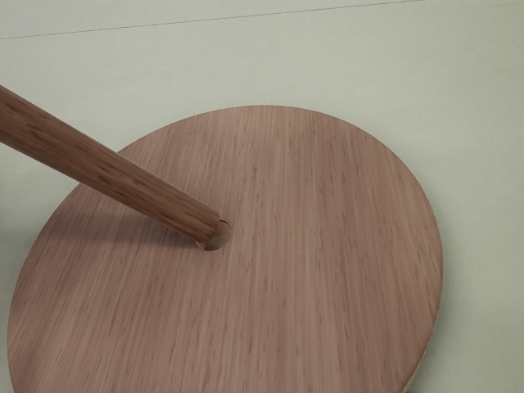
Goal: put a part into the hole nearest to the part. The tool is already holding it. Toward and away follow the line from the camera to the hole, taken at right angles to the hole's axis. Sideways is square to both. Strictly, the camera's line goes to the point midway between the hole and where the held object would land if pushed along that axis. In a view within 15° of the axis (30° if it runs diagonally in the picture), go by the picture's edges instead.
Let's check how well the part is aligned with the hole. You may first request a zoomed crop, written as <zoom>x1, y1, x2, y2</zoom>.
<zoom>50, 120, 250, 320</zoom>
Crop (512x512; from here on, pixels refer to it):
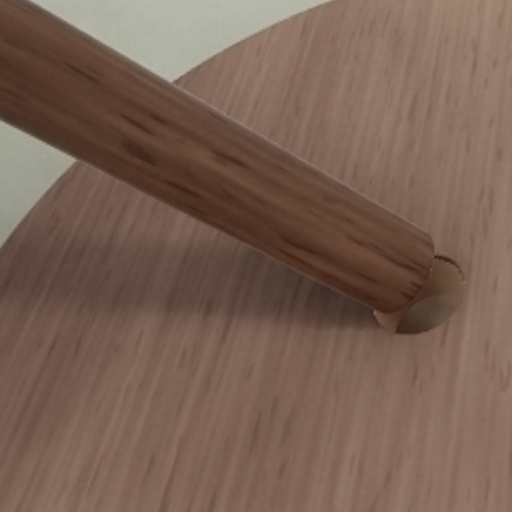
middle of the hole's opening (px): [417, 291]
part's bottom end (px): [406, 273]
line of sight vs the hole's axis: 39.4 degrees

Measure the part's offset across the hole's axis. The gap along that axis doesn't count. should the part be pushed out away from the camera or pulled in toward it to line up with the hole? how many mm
pushed out away from the camera, 0.7 mm

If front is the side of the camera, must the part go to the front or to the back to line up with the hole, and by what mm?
To the back, 0.7 mm.
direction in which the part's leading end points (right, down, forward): [0.70, 0.46, 0.55]

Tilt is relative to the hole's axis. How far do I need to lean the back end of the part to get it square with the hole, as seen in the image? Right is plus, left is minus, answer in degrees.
29.5°

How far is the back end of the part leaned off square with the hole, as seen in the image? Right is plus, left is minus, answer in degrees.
-29.5°
